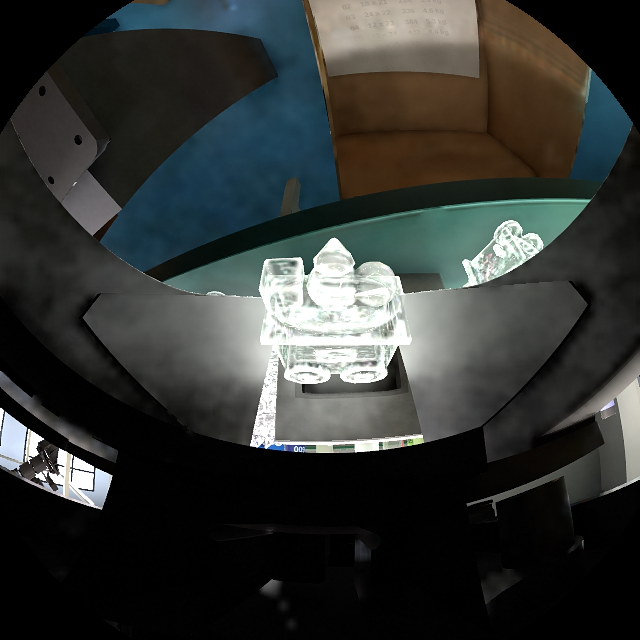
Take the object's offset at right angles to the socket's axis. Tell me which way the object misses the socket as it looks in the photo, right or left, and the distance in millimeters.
Left, 8 millimeters
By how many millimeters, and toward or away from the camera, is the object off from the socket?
1 mm away from the camera.
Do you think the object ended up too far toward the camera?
No
